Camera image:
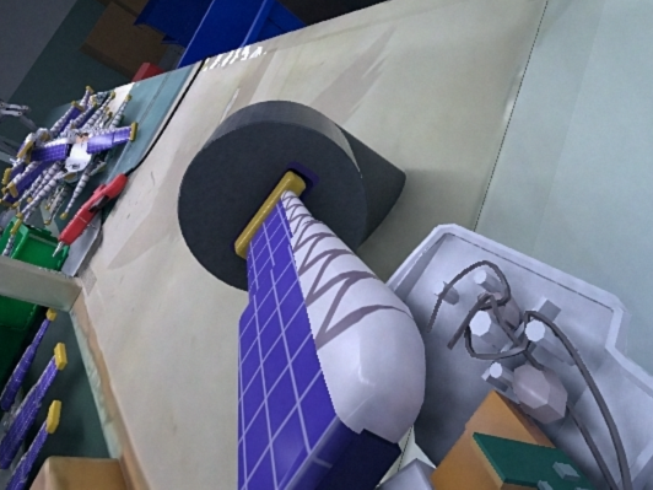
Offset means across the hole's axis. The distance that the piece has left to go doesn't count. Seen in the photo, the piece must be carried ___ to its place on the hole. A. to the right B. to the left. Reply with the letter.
A
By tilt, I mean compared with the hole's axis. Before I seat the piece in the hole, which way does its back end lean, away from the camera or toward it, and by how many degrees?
Toward the camera, by 6.2 degrees.
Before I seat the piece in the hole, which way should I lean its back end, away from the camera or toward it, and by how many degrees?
Away from the camera, by 6.2 degrees.
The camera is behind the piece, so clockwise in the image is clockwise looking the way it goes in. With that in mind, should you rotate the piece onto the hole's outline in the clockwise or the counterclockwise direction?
Rotate it in the counterclockwise direction.
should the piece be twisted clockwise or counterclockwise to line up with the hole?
counterclockwise
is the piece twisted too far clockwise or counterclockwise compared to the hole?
clockwise
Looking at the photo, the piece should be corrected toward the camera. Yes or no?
No
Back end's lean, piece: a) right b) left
a
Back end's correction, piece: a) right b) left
b
